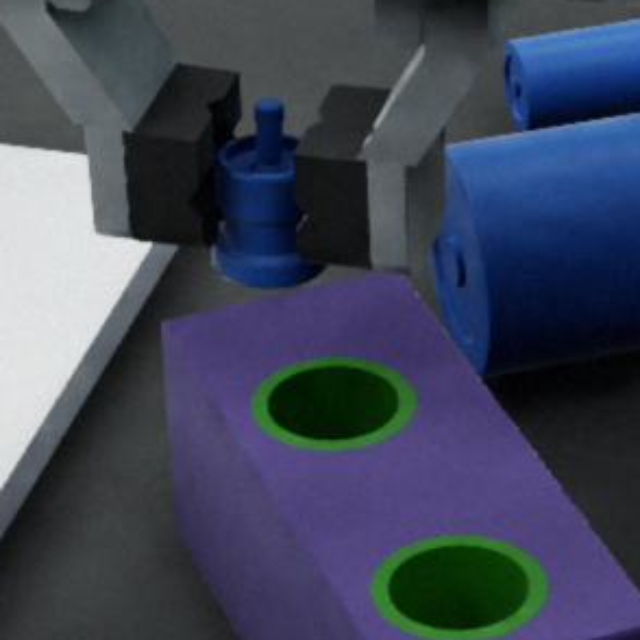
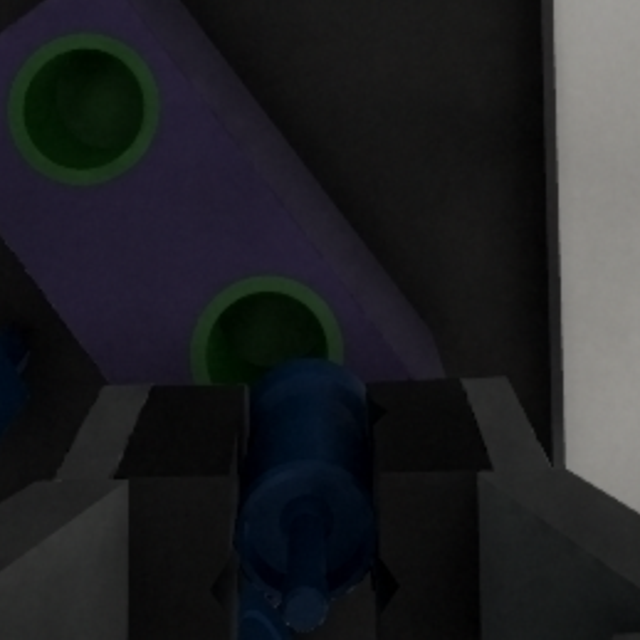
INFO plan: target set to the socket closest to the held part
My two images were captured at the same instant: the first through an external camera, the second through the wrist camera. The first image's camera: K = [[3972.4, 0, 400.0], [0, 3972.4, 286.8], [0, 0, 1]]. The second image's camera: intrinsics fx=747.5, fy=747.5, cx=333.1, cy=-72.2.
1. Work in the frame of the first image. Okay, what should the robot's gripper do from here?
Tilt the held part's back end 5 deg to the near side, pivoting on its leading end. Move the held part 7.2 mm right and 1.9 mm to the far side. Then guide it straight in.
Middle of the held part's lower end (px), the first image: (270, 263)
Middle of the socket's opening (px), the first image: (333, 402)
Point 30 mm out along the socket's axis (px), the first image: (325, 206)
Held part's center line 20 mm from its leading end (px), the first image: (268, 120)
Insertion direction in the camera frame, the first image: [0.02, 0.84, 0.54]
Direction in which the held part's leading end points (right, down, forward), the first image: [0.00, 0.89, 0.46]
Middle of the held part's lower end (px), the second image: (308, 419)
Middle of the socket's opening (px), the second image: (266, 354)
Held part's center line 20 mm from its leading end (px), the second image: (305, 585)
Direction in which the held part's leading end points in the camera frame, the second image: [-0.02, -0.03, 1.00]
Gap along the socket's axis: 23.0 mm
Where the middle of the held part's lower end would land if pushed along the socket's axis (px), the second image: (311, 323)
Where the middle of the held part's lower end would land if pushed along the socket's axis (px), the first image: (277, 413)

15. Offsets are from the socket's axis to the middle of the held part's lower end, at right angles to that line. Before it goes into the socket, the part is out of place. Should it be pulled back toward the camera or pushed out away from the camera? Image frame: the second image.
Pushed out

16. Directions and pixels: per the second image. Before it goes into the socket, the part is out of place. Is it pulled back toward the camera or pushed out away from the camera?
Pulled back
